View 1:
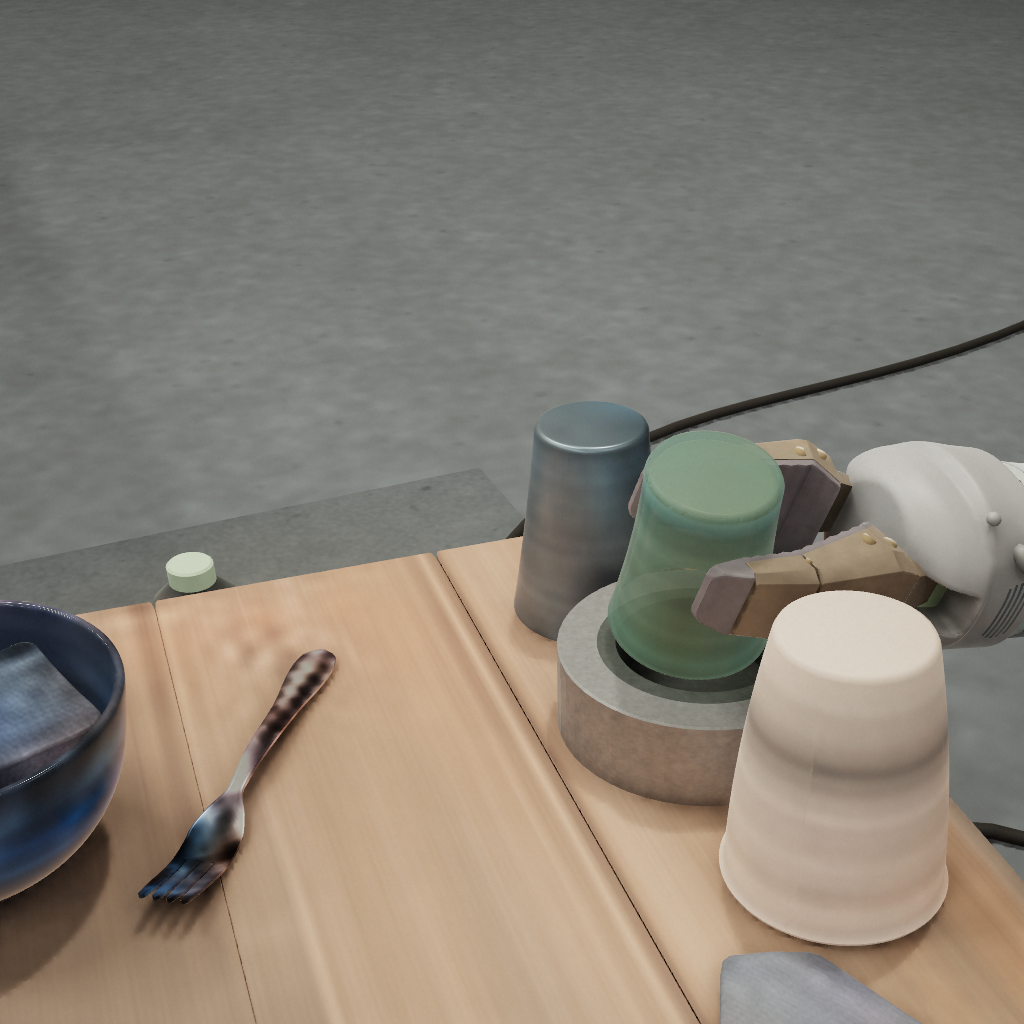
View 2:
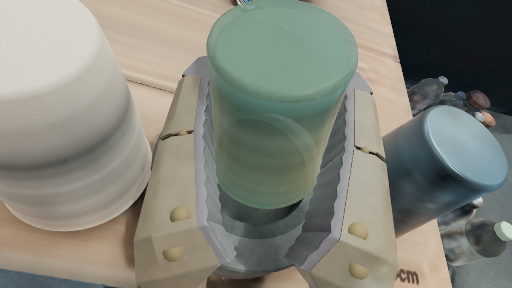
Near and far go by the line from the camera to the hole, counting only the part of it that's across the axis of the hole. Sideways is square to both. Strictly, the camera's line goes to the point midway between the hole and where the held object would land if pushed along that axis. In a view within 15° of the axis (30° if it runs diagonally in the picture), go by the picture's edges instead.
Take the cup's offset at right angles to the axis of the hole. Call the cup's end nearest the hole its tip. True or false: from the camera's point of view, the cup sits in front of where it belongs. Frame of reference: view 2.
False
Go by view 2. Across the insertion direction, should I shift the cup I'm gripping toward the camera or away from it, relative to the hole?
I should shift it toward the camera.
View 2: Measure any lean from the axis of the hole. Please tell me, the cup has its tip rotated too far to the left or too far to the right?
Too far to the right.
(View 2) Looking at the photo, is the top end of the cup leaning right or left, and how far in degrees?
Left, 12.5°
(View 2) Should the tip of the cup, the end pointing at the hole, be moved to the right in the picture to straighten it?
No
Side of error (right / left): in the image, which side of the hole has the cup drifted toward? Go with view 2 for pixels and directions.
Right
